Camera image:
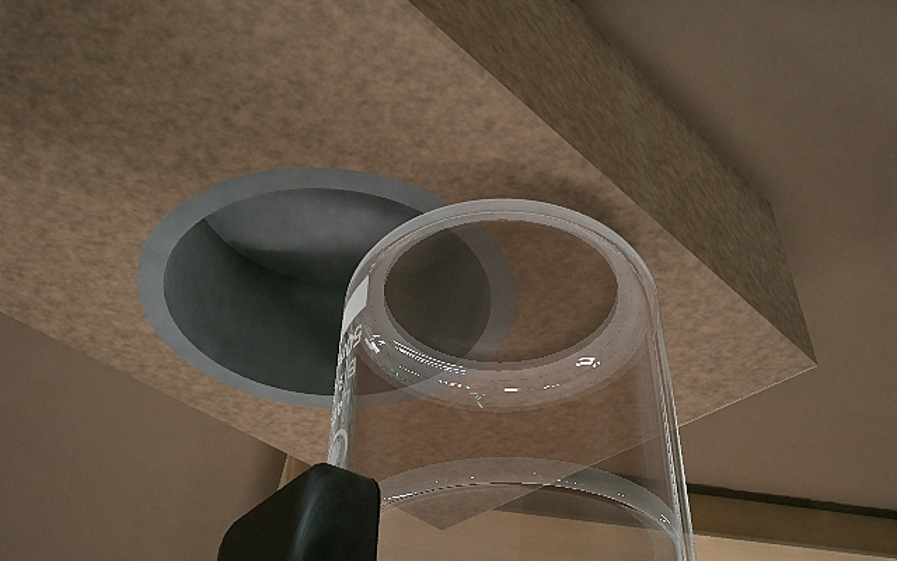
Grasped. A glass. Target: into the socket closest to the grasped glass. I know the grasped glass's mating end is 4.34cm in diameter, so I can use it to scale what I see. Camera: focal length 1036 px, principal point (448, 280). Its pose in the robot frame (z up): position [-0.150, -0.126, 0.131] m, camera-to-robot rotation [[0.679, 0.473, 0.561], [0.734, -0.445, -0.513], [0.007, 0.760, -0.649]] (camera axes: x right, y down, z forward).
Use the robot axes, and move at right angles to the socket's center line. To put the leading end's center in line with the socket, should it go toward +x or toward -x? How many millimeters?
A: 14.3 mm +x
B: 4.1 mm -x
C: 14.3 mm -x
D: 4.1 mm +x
C
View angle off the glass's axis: 49.5°
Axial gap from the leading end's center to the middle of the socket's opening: 0.8 mm

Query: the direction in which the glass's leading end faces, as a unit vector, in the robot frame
[0.03, 0.01, -1.00]
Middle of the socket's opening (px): (329, 304)
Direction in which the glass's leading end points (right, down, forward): [0.02, -0.75, 0.66]

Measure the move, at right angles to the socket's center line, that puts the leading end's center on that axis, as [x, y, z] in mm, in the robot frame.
[-14.3, -20.4, 0.0]
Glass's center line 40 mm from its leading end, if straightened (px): (514, 555)

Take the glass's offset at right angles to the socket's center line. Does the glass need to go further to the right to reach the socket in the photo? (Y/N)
N
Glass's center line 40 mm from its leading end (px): (504, 553)
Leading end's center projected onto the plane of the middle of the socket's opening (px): (500, 288)
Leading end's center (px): (500, 292)
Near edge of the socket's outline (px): (319, 188)
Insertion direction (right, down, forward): [-0.01, -0.76, 0.65]
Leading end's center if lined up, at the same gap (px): (328, 308)

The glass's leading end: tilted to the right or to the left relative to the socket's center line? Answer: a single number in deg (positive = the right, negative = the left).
1.7

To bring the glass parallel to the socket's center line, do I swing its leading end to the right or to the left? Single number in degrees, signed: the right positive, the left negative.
-1.7

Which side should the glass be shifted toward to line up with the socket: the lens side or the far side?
the far side

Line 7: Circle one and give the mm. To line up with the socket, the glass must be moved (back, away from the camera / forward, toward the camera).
Back, away from the camera, 4.2 mm
